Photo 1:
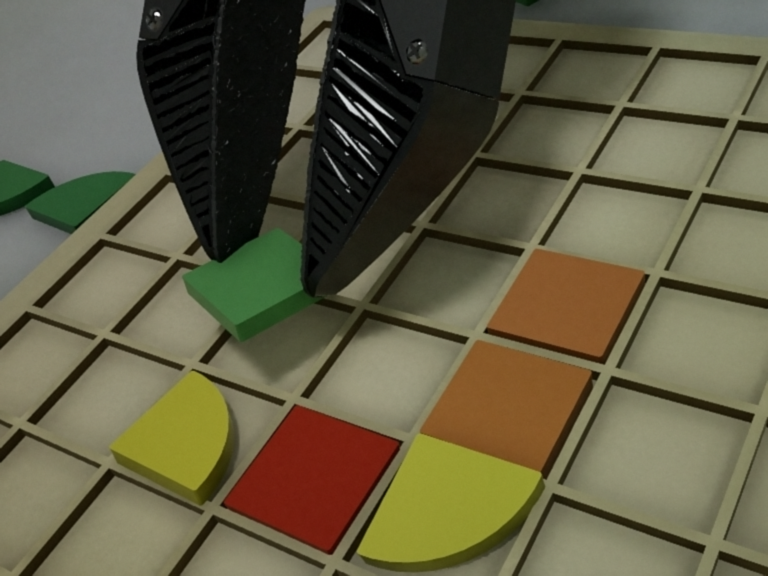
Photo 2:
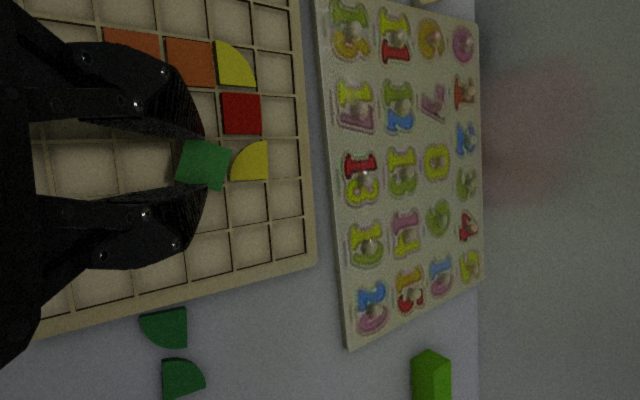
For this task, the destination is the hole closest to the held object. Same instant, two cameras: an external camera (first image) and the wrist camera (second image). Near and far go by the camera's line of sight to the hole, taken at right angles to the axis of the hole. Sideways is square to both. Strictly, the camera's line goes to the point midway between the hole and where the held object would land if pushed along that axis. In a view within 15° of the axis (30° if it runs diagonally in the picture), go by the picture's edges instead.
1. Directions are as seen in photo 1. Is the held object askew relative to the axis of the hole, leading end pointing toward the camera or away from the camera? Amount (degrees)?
Toward, 5 degrees

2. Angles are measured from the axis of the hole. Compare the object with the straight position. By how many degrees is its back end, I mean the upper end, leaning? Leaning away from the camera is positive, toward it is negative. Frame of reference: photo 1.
+5°

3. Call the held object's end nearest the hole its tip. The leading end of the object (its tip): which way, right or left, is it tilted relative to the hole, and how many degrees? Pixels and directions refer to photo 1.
Left, 7°
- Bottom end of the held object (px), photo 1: [263, 290]
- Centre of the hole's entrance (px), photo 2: [200, 163]
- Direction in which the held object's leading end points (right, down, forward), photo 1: [0.15, 0.80, 0.58]

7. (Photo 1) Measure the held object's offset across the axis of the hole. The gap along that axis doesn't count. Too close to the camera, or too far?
Too far.

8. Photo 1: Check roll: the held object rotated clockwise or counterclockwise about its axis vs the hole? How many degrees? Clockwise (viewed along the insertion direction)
Clockwise, 21 degrees

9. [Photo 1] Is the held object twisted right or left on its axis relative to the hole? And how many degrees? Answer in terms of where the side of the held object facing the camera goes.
Left, 21 degrees
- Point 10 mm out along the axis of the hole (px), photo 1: [264, 305]
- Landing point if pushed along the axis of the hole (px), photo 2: [197, 164]
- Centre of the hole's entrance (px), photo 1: [277, 334]
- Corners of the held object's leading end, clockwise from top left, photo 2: [186, 135], [231, 150], [219, 191], [173, 179]
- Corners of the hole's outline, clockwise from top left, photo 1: [264, 281], [357, 306], [292, 394], [197, 362]
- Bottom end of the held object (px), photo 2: [203, 164]
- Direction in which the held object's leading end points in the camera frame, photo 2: [-0.44, -0.09, 0.89]

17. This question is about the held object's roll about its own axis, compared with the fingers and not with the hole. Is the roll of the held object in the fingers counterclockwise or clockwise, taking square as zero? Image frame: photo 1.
Clockwise
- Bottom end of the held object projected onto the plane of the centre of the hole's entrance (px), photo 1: [279, 327]

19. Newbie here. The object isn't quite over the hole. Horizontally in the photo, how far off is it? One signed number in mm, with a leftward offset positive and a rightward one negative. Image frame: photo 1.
-1 mm

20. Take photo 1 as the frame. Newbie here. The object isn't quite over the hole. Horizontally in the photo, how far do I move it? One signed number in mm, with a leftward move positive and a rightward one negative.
+1 mm

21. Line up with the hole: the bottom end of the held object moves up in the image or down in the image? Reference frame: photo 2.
Up

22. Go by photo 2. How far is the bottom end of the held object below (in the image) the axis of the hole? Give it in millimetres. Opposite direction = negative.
1
